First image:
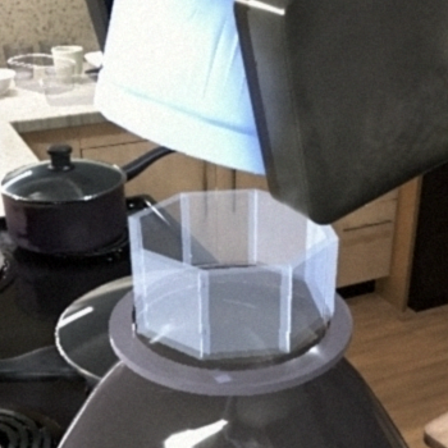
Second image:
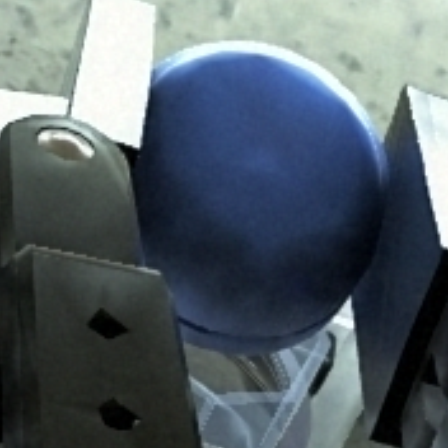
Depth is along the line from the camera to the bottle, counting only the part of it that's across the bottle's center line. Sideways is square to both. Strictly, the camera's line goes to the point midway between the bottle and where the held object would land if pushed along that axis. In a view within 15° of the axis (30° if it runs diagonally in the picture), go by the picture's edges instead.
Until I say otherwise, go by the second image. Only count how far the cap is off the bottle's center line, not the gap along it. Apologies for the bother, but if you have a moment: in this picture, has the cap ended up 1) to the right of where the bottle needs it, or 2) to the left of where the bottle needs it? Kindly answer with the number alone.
2
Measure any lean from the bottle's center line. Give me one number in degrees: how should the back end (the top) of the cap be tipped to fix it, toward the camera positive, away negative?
-15.5°
